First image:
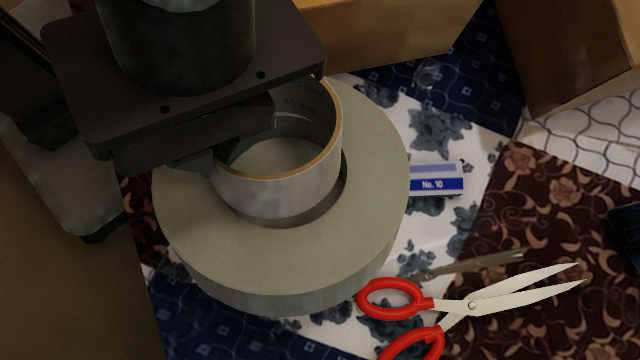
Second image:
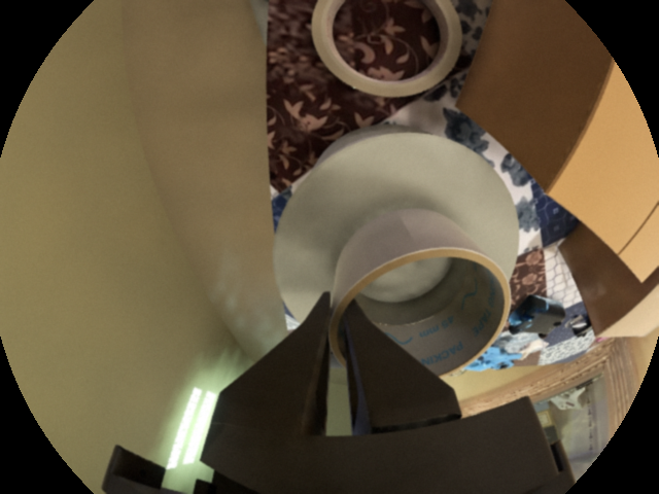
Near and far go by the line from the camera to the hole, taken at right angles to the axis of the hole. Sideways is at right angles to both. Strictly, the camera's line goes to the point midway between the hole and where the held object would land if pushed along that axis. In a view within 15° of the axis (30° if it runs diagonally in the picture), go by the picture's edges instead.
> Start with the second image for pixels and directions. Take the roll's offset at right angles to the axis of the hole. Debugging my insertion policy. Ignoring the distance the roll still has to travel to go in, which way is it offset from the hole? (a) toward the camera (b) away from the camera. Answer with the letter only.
a
